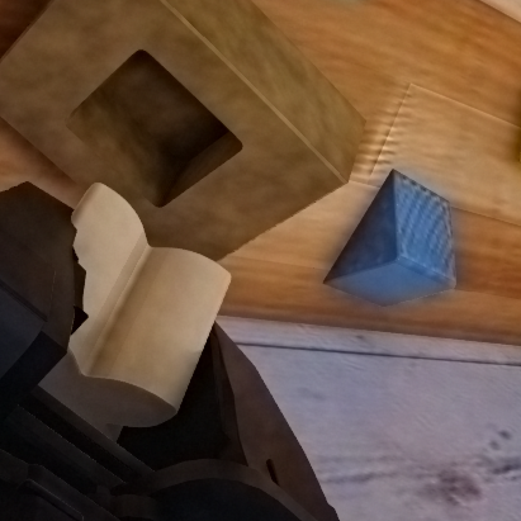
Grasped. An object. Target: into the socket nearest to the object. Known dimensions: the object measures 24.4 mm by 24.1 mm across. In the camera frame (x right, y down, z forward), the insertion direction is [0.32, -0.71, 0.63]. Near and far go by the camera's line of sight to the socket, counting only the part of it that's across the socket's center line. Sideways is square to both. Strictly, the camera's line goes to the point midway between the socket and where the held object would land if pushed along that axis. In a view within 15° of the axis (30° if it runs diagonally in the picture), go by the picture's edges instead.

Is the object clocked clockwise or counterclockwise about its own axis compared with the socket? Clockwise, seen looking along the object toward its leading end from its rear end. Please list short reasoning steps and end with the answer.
Across its leading end, its midline runs from [61, 223] to [193, 313]
Matched to the socket, that would run from [67, 216] to [186, 318]
So it's rolled about 9° counterclockwise
So: counterclockwise
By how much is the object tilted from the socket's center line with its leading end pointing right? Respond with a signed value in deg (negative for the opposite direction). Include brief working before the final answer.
Leading end at [128, 268]
20 mm back along its center line: [77, 366]
If it were straight, that would be at [76, 364]
The difference has a component of 1.7 px right
At about 7.31 px/mm, that's 1.7 / 7.31 = 0.2 mm
Its rear end leans asin(0.2 / 20) = 1° that way, so its leading end points left
So: -1
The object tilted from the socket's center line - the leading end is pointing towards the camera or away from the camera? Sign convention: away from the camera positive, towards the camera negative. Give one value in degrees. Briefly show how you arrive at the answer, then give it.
If it were straight, the object would be seen about 48° from end-on
It's seen about 49° from end-on
Its rear end leans 49 - 48 = 1° away from the camera, so its leading end points towards the camera
So: -1
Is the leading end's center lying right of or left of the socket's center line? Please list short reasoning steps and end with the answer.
Leading end at [128, 268], socket at [150, 133]
Gap along the axis ≈ 31.2 mm
Pushed straight in, it lands at [191, 154]
Its miss has a component of 46.0 px right
Scale that way ≈ 5.63 px/mm
Offset = 46.0 / 5.63 = 8.2 mm
So: right
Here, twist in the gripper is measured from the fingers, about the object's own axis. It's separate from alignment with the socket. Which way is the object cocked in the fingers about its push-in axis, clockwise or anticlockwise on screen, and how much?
anticlockwise, 9°
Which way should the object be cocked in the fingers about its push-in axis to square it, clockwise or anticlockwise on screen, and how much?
clockwise, 9°
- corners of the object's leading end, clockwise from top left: [96, 177], [236, 275], [155, 346], [32, 263]
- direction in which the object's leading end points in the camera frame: [0.31, -0.72, 0.62]
